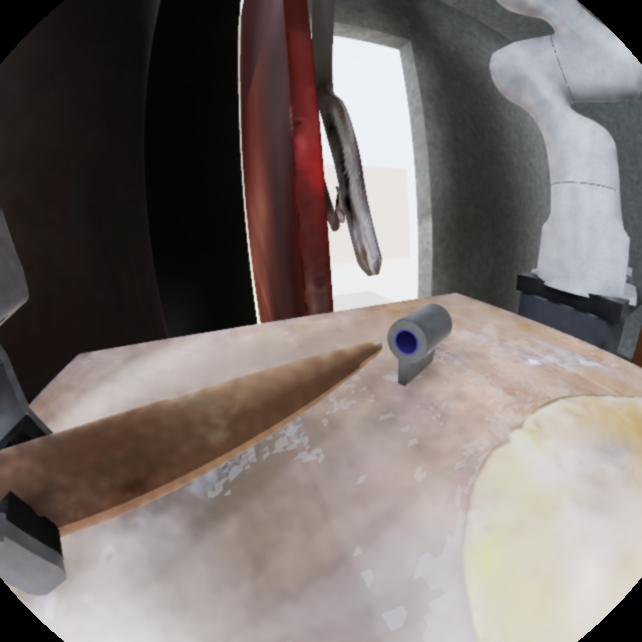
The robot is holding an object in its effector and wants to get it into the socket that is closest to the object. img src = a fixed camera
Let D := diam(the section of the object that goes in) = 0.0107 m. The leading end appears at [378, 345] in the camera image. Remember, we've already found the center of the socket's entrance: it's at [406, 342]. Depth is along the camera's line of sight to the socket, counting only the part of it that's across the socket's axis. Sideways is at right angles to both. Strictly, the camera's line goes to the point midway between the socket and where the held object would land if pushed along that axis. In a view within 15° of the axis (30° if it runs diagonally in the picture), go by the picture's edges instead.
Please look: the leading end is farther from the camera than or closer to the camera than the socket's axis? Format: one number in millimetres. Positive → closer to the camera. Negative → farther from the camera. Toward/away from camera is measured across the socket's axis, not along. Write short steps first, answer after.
Leading end at [378, 345], socket at [406, 342]
Gap along the axis ≈ 17.2 mm
Pushed straight in, it lands at [396, 334]
Its miss has a component of 3.7 px farther from the camera
Scale that way ≈ 1.54 px/mm
Offset = 3.7 / 1.54 = 2.4 mm
Answer: -2.4
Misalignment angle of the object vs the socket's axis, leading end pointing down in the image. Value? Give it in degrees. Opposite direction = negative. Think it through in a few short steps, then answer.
Leading end at [378, 345]
50 mm back along its center line: [297, 386]
If it were straight, that would be at [298, 391]
The difference has a component of 4.6 px up in the image
At about 2.74 px/mm, that's 4.6 / 2.74 = 1.7 mm
Its tail end leans asin(1.7 / 50) = 2° that way, so its leading end points down in the image
Answer: 2
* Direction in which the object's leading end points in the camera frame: [0.72, -0.24, 0.65]
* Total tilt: 2 degrees
